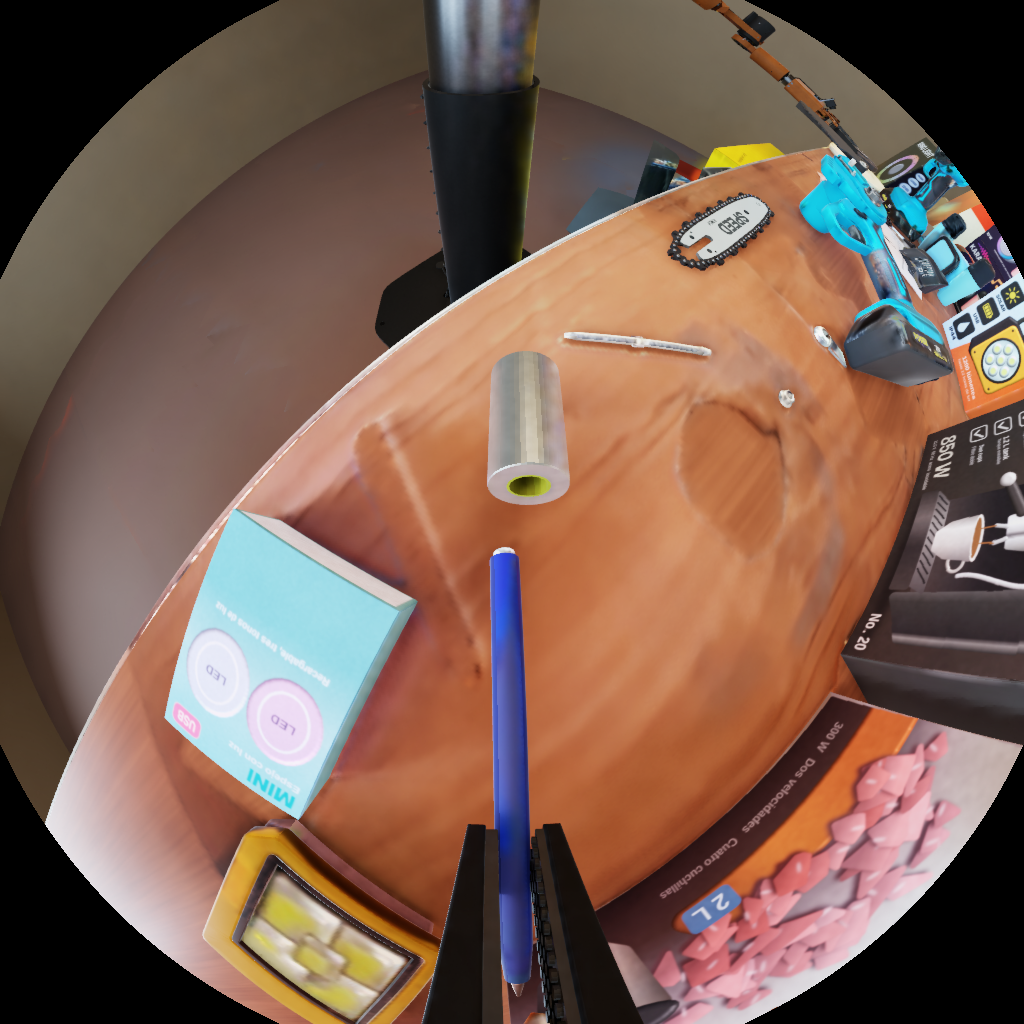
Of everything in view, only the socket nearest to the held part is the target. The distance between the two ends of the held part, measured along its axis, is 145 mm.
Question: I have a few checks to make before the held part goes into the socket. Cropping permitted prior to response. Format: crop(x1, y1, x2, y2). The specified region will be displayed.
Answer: crop(440, 430, 650, 640)
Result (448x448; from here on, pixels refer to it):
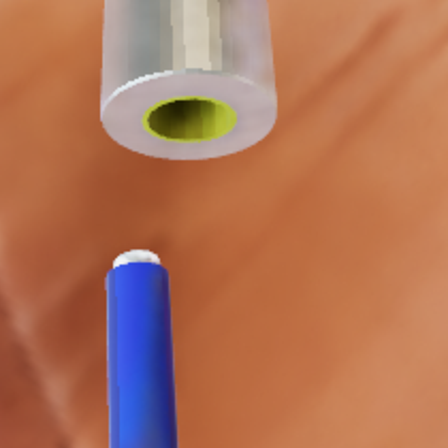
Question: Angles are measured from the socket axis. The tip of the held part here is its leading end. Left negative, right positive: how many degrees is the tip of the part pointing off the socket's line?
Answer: -1.7°
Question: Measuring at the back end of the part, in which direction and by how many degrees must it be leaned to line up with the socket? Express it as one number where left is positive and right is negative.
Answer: +1.7°
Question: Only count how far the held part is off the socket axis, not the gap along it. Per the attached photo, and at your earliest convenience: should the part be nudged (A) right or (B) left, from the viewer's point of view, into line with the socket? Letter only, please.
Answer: A
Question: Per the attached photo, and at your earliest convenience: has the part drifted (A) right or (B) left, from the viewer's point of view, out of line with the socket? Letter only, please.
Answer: B
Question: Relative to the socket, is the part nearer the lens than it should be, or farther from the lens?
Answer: Farther
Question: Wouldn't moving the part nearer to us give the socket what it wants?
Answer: Yes
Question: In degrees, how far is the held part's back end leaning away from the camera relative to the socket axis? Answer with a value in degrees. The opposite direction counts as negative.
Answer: -7.3
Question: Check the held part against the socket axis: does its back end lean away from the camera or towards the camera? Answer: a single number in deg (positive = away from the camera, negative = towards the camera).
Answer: -7.3
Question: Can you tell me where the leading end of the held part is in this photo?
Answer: (137, 260)
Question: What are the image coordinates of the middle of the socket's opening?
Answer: (189, 120)
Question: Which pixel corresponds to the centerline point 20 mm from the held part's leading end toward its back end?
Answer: (140, 387)
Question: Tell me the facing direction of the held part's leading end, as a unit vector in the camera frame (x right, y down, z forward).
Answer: [-0.03, -0.84, 0.55]
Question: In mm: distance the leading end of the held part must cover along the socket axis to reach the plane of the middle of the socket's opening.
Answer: 22.0 mm
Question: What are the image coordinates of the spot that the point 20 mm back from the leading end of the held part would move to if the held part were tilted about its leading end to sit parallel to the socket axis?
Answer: (136, 391)
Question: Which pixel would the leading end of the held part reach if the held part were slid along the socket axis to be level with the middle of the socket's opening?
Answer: (137, 131)
